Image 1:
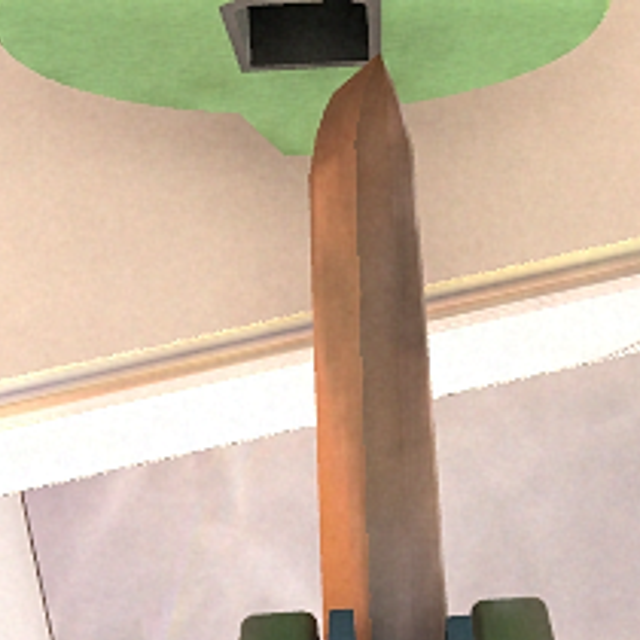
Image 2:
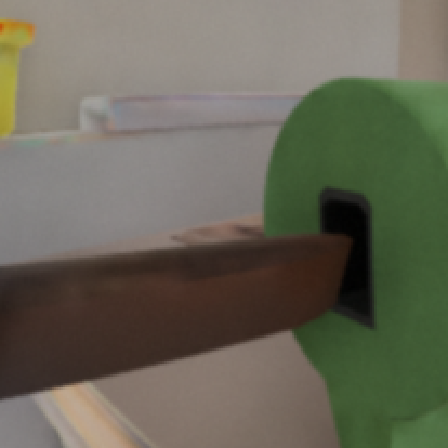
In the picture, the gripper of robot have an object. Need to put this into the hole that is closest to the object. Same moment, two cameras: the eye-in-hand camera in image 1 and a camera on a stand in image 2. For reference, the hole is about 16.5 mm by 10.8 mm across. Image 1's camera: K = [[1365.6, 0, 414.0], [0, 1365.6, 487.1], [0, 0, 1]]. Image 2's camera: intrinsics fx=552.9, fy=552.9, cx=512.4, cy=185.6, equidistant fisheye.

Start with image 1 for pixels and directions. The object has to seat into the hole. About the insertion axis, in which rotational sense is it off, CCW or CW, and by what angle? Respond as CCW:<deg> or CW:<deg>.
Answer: CW:23
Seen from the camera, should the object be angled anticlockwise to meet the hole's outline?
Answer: Yes
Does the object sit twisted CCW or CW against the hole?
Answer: It sits twisted 23° CW.
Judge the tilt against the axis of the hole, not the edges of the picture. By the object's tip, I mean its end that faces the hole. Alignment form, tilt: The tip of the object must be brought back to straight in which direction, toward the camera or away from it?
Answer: The tip must be brought back 2° toward the camera.
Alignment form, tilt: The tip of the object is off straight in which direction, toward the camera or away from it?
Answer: The tip is off straight by 2° away from the camera.
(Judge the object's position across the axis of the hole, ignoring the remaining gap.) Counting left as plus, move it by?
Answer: 4.1 mm
